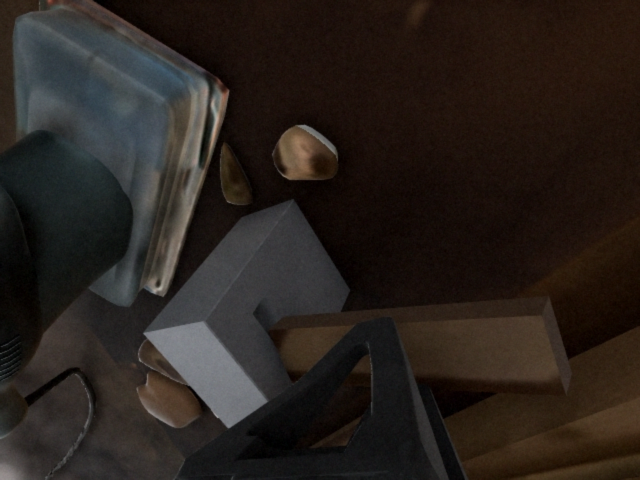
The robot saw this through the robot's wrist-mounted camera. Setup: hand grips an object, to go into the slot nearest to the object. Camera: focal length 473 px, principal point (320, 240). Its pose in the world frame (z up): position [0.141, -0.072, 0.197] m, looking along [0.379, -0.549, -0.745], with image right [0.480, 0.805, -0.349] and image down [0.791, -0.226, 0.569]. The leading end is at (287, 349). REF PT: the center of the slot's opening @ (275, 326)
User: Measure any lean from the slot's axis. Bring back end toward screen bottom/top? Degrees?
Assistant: Toward screen top, 4°

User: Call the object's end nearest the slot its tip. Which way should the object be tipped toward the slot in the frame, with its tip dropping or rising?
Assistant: dropping

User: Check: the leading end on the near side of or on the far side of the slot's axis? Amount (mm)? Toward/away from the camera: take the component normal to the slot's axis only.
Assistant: 0 mm

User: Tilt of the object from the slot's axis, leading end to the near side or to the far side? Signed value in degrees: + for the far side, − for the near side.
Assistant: 5

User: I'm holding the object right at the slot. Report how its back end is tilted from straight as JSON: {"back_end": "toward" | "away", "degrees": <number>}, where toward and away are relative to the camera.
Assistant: {"back_end": "toward", "degrees": 5}

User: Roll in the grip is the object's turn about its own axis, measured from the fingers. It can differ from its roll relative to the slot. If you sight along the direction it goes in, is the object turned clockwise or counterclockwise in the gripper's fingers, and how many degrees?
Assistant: Clockwise, 12 degrees

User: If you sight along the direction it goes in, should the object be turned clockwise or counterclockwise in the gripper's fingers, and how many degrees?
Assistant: Counterclockwise, 12 degrees

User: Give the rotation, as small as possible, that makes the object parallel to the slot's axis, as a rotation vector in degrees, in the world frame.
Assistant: [-7, 0, 0]

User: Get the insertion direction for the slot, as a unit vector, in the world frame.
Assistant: [0.00, -1.00, 0.00]

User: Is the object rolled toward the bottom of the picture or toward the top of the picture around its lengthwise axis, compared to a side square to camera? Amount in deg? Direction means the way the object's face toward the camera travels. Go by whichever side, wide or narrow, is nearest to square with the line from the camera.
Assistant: 33° down

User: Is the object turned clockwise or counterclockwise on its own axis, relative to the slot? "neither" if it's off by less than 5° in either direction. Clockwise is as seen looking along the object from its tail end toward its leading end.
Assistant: clockwise

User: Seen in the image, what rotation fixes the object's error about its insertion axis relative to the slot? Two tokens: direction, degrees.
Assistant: anticlockwise 14

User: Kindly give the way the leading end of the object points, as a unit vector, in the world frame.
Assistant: [0.00, -0.99, -0.12]
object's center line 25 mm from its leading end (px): (330, 348)
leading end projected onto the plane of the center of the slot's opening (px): (277, 350)
